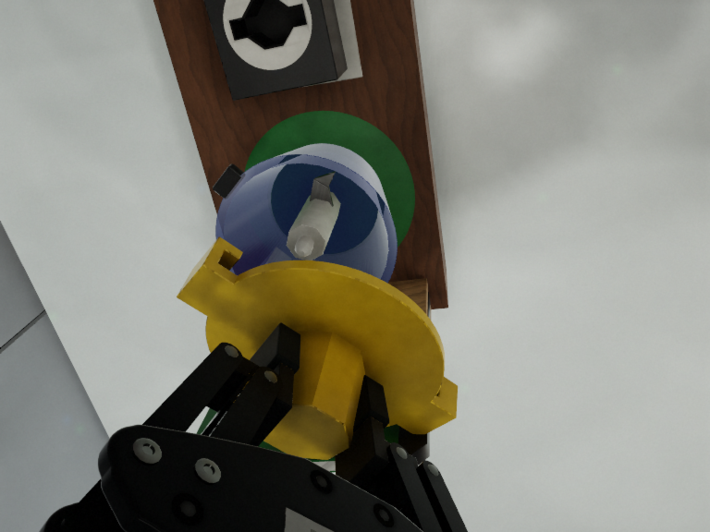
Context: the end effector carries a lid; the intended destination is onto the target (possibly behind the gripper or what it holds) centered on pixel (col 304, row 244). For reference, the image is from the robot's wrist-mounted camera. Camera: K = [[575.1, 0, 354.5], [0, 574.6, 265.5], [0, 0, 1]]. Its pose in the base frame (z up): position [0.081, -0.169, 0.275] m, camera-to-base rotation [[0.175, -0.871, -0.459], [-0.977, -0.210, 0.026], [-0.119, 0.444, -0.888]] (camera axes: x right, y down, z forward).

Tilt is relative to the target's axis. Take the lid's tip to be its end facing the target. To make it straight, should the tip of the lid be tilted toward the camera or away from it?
The tip should be tilted 15° away from the camera.
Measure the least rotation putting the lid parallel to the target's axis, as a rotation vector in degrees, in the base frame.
[1, 15, 0]
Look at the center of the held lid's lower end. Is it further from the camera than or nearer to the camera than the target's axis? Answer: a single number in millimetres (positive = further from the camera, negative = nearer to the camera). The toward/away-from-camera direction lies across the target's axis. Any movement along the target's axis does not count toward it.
1.2
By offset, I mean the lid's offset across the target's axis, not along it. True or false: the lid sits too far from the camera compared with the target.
True
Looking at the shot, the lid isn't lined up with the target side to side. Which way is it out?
Right
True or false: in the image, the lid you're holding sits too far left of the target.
False
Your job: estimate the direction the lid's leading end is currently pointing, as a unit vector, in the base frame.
[0.25, -0.01, -0.97]
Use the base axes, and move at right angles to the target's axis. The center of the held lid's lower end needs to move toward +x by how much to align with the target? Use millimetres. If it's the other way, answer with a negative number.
4.2
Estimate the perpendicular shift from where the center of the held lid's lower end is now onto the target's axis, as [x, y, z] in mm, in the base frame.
[4.2, 17.5, 0.0]
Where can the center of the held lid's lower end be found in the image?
(330,329)
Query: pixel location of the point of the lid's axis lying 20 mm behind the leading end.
(315,382)
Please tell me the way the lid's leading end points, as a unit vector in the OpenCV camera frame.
[0.17, -0.65, 0.74]
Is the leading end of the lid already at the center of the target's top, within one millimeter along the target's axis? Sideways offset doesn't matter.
No
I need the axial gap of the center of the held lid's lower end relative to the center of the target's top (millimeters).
44.2
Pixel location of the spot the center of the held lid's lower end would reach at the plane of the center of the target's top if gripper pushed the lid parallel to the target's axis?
(349,264)
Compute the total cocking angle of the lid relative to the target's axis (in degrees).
15
